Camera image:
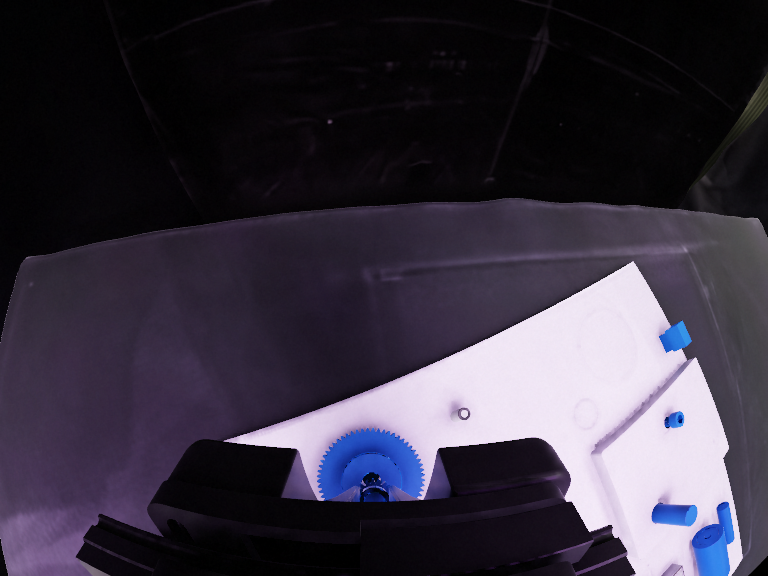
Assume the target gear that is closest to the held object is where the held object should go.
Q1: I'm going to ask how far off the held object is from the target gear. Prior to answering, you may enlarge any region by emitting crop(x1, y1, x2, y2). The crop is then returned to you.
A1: crop(300, 400, 460, 560)
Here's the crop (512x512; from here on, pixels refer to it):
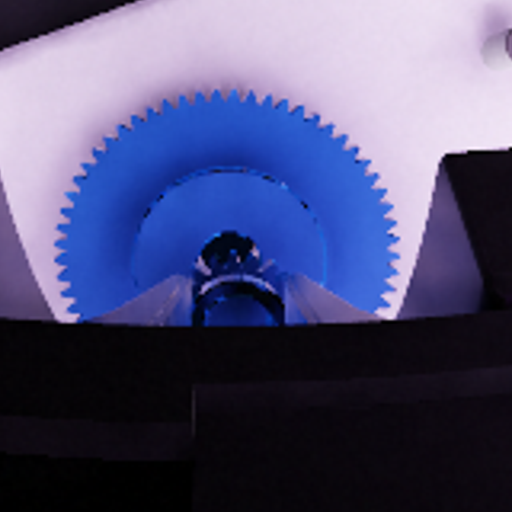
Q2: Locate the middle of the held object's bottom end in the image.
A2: x=236, y=312
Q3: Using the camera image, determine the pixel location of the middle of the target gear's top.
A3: x=229, y=262
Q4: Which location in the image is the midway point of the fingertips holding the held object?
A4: x=233, y=296
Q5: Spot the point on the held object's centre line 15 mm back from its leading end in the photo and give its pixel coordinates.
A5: x=237, y=324
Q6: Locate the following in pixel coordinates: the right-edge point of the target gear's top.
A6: x=328, y=261
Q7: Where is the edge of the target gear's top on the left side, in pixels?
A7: x=130, y=260
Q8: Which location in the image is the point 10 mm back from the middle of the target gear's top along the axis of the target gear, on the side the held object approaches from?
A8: x=231, y=269
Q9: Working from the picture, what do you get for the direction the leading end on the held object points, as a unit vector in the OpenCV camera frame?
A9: [-0.04, 0.48, 0.88]
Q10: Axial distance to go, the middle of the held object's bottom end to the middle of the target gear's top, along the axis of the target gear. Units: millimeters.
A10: Unclear from nearly end-on: roughly 1 to 21 mm. A side view would settle it.
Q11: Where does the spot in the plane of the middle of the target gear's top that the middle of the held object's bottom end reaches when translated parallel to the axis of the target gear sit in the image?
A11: x=235, y=306
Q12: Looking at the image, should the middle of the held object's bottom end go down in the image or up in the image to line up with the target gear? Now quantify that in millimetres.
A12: Up, 8.0 mm
